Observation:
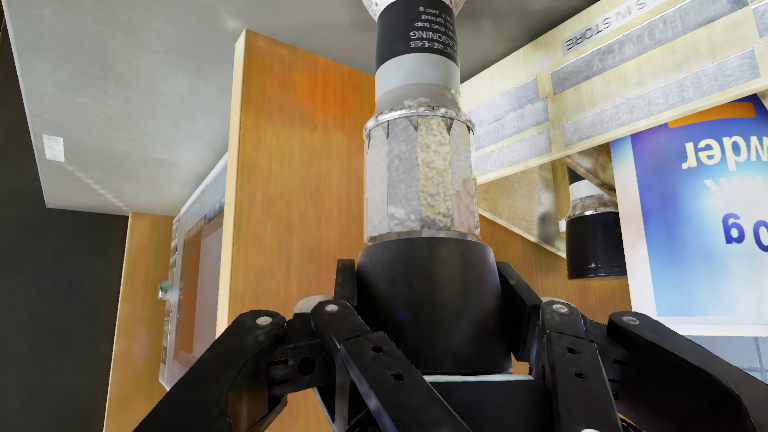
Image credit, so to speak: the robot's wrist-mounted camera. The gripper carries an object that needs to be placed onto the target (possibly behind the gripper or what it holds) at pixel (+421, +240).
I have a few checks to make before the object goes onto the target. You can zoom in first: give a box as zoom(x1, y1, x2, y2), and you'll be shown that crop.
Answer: zoom(250, 122, 560, 432)
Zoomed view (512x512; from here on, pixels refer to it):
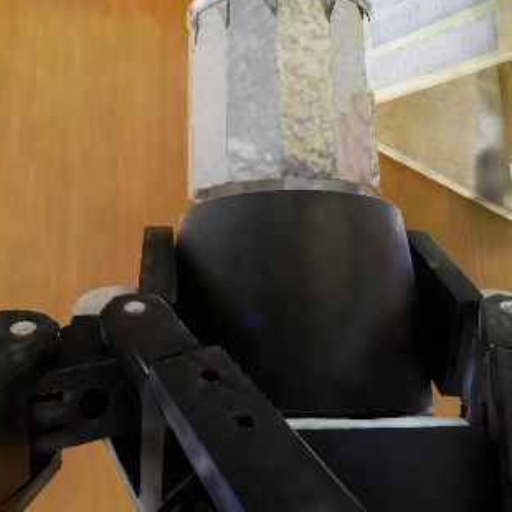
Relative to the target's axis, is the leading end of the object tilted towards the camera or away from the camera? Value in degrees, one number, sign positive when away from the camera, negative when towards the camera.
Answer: 4.1
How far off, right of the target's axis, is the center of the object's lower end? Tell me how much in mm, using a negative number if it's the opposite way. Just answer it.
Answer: 1.1
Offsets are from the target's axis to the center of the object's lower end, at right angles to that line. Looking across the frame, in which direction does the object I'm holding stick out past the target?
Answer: To the right.
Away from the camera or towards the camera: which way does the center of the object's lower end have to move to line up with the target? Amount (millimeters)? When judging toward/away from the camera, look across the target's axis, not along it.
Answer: Hard to tell from this view: somewhere between 8.0 mm away and 20.0 mm away. I'd look again from closer, or from another side.
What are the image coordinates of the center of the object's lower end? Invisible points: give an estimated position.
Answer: (288, 215)
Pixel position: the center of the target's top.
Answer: (283, 196)
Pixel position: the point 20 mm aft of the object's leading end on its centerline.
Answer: (291, 301)
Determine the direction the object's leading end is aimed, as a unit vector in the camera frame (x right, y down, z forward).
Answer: [-0.01, -0.96, 0.29]
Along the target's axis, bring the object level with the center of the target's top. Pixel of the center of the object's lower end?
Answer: (287, 183)
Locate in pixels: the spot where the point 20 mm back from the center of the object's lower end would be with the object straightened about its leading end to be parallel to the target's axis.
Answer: (292, 302)
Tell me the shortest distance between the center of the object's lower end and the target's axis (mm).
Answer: 18.3
